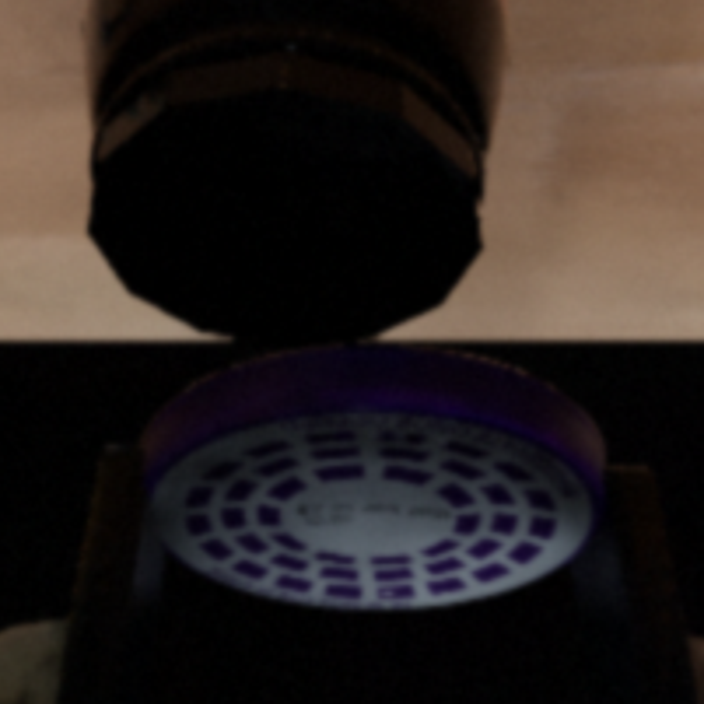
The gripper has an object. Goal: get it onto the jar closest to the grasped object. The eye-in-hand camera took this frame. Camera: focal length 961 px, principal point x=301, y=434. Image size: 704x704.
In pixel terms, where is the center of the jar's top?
x=284, y=241

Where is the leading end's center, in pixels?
x=368, y=477

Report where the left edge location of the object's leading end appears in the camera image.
x=141, y=469

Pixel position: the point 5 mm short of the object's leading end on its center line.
x=368, y=507

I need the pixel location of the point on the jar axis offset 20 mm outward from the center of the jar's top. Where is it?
x=277, y=352

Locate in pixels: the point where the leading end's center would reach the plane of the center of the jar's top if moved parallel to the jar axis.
x=369, y=289

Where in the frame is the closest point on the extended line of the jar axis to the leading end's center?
x=272, y=437

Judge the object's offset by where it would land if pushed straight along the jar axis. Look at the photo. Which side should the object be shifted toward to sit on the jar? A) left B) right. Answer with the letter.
A

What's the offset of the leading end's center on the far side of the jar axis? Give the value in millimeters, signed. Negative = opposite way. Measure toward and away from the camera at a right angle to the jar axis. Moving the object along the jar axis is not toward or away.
11.7

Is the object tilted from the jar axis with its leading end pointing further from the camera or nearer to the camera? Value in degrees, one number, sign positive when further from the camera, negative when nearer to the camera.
3

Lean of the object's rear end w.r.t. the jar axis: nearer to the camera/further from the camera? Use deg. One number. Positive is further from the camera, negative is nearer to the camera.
-3
